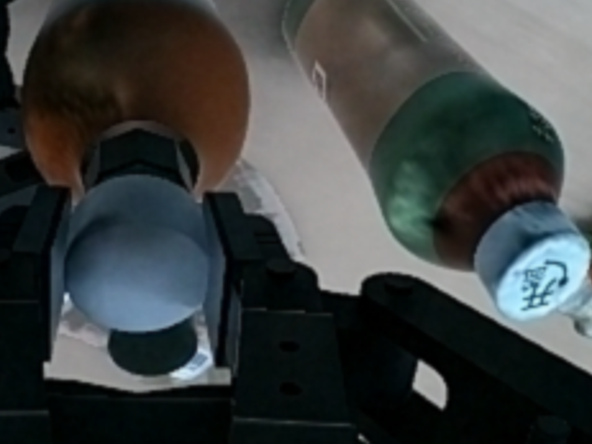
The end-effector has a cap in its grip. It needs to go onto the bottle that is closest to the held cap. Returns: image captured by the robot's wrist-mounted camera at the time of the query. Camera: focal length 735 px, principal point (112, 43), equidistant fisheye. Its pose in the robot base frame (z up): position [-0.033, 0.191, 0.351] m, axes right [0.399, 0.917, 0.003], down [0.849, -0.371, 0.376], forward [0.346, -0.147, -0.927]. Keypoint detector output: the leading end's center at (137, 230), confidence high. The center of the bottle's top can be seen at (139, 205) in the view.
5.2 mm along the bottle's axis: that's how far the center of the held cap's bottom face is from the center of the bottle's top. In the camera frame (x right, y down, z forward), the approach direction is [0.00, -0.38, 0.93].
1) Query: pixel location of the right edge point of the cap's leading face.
(206, 227)
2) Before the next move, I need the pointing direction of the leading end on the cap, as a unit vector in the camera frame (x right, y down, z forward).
[0.04, -0.38, 0.92]
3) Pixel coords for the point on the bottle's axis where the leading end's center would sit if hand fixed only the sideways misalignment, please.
(140, 219)
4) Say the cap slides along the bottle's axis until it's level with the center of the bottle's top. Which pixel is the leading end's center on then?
(137, 216)
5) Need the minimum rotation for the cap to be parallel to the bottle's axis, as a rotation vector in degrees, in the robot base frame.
[-2, 1, 0]
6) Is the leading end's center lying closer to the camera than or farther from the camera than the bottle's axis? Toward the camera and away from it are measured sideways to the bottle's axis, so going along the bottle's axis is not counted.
Farther
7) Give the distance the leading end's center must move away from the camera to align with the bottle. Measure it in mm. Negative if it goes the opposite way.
-2.9
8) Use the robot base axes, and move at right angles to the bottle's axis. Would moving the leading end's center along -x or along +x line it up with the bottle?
-x
